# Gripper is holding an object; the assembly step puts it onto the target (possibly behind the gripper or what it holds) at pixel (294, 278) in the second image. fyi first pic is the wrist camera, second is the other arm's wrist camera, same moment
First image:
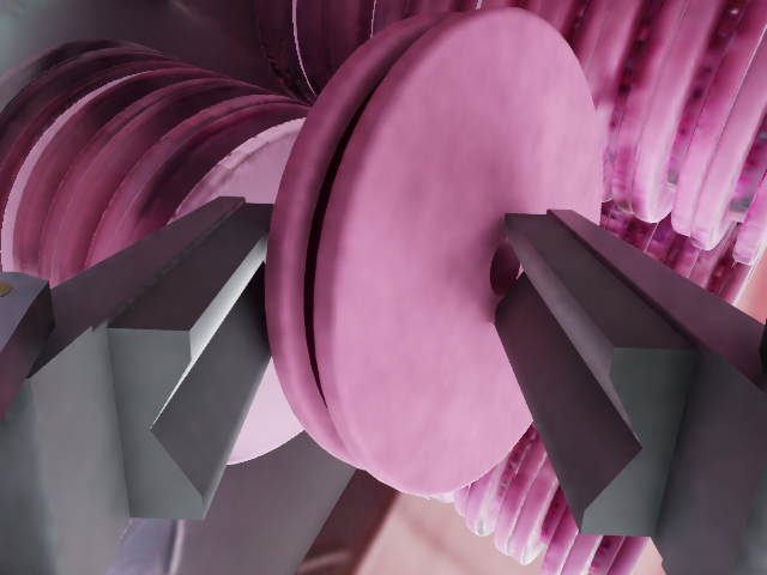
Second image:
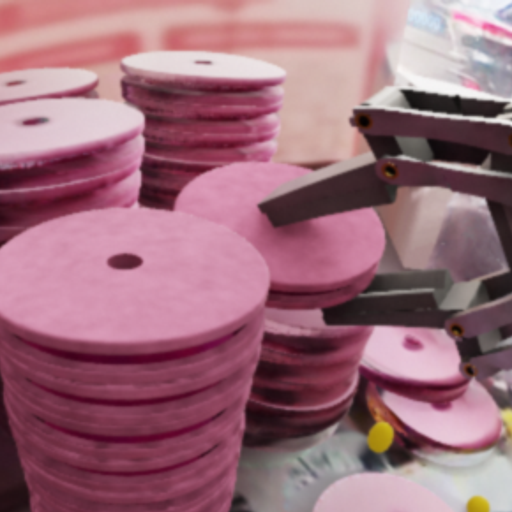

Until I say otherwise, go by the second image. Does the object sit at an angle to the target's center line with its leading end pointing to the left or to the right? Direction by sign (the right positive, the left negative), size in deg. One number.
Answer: 1
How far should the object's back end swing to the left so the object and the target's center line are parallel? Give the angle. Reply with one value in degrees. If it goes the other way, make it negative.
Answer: -1
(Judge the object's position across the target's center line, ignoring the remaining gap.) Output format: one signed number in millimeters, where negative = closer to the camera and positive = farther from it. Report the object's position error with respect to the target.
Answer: -23.3
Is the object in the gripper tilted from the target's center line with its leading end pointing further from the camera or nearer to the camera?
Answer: further
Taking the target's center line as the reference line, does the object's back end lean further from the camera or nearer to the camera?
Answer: nearer
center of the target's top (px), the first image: (305, 304)
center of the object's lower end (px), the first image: (436, 253)
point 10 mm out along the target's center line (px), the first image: (335, 322)
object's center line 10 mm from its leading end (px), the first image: (479, 261)
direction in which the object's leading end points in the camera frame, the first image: [-0.75, -0.20, 0.62]
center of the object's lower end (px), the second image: (277, 241)
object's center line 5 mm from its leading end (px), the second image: (278, 233)
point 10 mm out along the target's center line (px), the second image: (298, 262)
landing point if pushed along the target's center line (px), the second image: (267, 296)
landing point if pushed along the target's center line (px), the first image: (325, 203)
